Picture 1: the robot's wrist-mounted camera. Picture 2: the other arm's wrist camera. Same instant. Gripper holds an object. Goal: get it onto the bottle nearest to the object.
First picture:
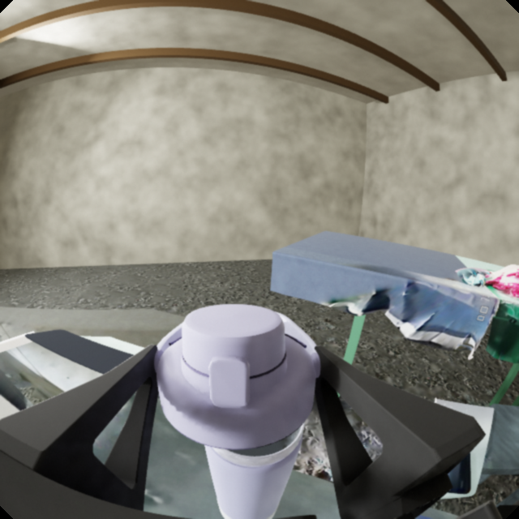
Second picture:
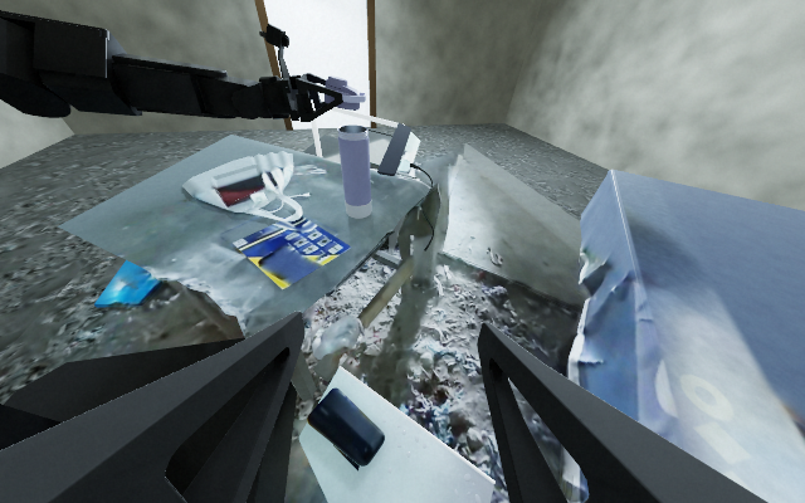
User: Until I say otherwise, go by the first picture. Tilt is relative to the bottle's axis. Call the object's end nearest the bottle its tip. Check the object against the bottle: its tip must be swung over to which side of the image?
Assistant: Left
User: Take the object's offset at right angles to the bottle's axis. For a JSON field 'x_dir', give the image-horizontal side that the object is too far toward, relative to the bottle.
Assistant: left
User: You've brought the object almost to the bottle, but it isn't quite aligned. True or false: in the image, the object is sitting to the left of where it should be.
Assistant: True
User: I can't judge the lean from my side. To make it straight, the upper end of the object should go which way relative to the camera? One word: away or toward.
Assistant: toward
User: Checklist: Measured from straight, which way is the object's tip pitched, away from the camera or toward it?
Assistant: The tip is pitched 10° toward the camera.
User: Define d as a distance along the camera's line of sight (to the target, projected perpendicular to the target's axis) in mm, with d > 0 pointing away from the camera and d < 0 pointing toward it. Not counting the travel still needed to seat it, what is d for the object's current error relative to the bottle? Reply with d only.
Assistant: -19.4
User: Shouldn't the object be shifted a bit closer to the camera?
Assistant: No
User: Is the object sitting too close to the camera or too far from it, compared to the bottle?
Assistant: Too close
